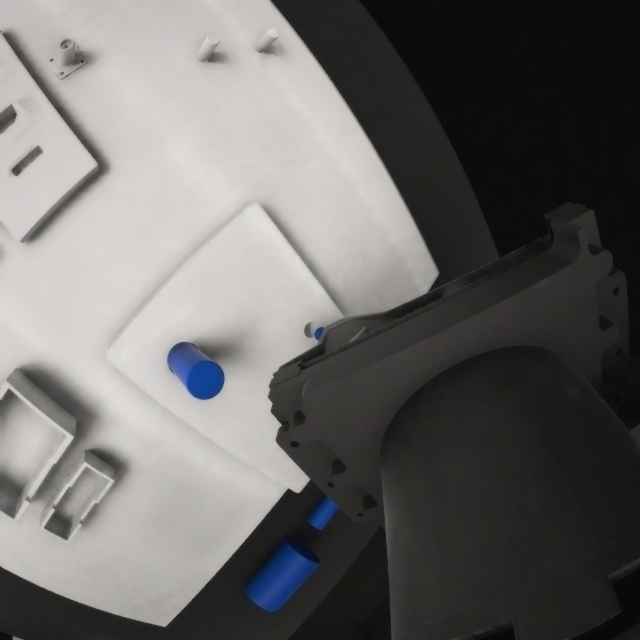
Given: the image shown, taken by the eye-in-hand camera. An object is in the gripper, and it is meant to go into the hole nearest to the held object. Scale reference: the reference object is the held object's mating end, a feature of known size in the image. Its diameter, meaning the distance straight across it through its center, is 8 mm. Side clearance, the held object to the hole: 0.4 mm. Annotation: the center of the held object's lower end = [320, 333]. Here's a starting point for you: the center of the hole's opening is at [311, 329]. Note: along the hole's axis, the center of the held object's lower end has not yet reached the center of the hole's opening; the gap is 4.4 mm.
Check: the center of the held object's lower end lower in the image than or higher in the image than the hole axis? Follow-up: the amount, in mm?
0.8 mm lower

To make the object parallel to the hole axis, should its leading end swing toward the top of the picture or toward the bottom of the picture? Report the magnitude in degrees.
Can't tell exactly from this view: probably between 18.0 deg up and 11.0 deg down. I'd look again from closer, or from another side.

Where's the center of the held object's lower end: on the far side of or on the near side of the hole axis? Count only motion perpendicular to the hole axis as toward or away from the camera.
far side

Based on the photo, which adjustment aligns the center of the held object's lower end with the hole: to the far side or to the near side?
near side

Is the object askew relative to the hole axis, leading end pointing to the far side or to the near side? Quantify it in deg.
Can't tell exactly from this view: probably between 4.0 deg to the near side and 25.0 deg to the far side. I'd look again from closer, or from another side.
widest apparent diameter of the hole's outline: 16 px
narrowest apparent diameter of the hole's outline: 13 px
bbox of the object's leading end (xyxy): [314, 326, 326, 340]
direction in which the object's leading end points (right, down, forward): [-0.44, -0.16, 0.88]
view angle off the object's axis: 28.8 deg
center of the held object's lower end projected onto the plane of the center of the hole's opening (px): [316, 332]
